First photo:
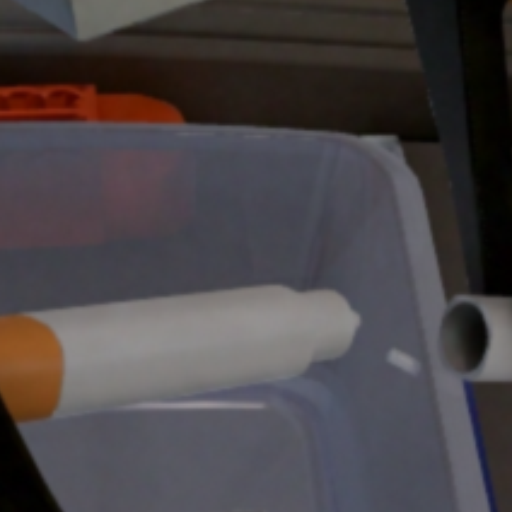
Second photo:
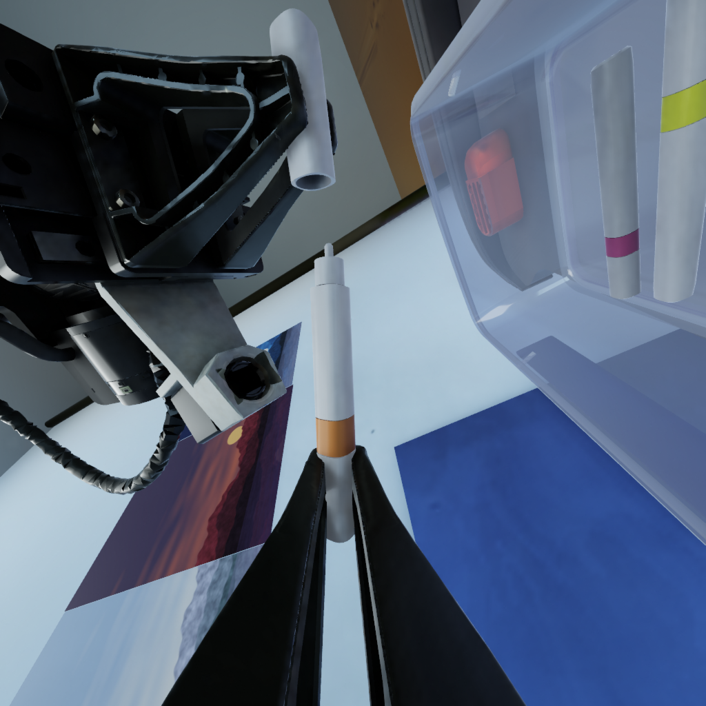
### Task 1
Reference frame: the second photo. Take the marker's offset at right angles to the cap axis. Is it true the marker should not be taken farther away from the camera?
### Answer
Yes
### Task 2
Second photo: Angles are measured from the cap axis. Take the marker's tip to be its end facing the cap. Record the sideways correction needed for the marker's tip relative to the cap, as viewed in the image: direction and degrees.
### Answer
Left, 5°
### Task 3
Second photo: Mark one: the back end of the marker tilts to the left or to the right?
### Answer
left
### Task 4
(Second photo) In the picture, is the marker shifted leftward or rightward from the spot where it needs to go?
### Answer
It's shifted rightward.
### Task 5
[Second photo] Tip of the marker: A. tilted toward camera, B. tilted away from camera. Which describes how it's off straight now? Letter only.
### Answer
B
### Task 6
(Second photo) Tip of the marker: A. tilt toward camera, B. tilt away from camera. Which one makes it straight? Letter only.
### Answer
A
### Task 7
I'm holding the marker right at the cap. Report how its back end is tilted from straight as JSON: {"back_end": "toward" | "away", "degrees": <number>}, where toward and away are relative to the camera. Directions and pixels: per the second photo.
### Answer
{"back_end": "toward", "degrees": 12}
